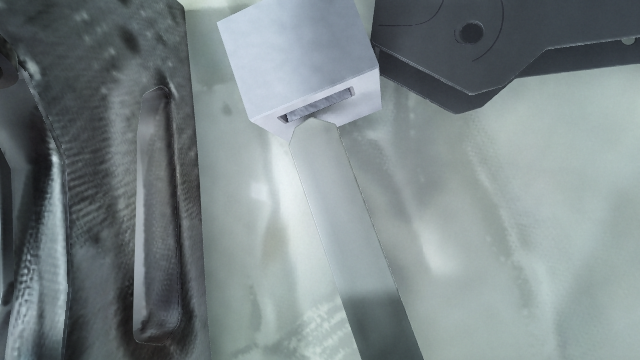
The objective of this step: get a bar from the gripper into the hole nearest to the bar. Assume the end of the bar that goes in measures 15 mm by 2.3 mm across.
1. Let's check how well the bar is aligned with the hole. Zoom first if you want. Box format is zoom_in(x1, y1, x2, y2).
zoom_in(180, 60, 420, 300)
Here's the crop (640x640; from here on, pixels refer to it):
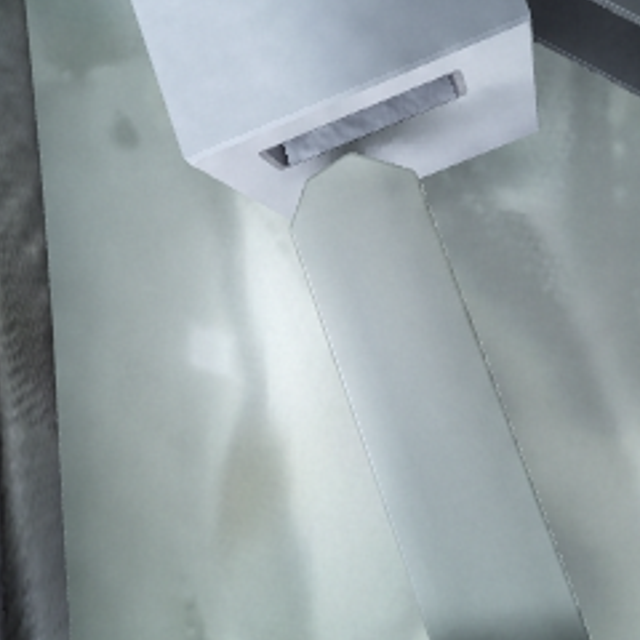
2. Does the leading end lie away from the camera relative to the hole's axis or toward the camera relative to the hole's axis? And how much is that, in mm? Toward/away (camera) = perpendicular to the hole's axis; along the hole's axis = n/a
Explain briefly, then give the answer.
Leading end at (335, 161), hole at (364, 122)
Gap along the axis ≈ 1.7 mm
Pushed straight in, it lands at (330, 146)
Its miss has a component of 10.8 px away from the camera
Scale that way ≈ 2.96 px/mm
Offset = 10.8 / 2.96 = 3.6 mm
Final answer: 3.6 mm away
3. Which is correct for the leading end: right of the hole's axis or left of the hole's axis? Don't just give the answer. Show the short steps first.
Leading end at (335, 161), hole at (364, 122)
Gap along the axis ≈ 1.7 mm
Pushed straight in, it lands at (330, 146)
Its miss has a component of 40.2 px left
Scale that way ≈ 9.42 px/mm
Offset = 40.2 / 9.42 = 4.3 mm
Final answer: left
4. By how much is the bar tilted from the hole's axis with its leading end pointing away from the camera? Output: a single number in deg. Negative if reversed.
2
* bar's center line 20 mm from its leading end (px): (396, 334)
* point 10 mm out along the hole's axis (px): (396, 211)
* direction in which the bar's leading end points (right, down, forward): [-0.32, -0.93, 0.15]
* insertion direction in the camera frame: [-0.33, -0.94, 0.12]
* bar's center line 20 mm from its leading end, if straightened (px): (397, 334)
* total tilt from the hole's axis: 2 degrees
